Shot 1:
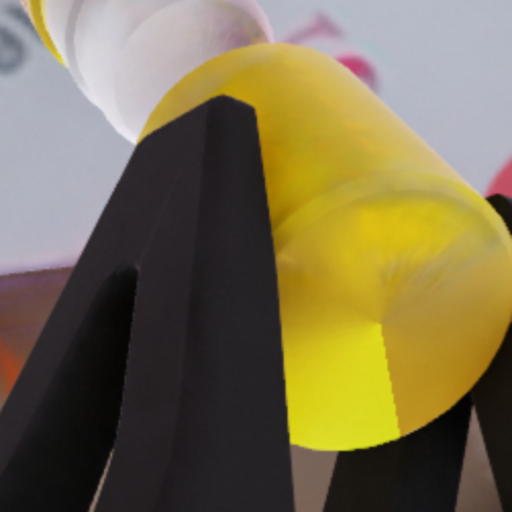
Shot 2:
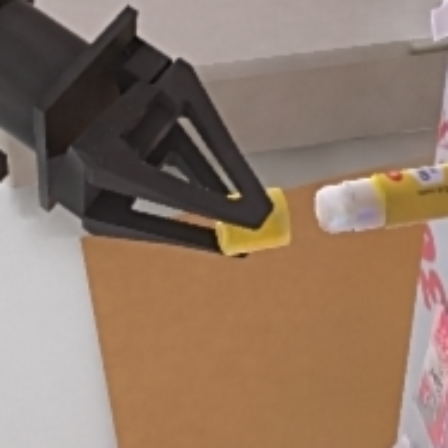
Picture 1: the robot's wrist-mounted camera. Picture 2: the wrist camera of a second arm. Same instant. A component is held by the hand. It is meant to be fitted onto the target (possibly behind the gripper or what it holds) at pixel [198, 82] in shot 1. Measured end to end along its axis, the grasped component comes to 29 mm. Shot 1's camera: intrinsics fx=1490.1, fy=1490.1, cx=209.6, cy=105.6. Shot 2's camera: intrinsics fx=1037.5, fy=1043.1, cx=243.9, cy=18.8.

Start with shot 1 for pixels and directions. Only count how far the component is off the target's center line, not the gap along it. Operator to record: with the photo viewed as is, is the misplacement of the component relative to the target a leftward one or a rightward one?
Rightward

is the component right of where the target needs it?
yes

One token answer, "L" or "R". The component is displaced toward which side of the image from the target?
R

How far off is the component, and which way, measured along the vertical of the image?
2 mm toward the bottom

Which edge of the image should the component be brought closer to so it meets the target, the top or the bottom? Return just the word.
top
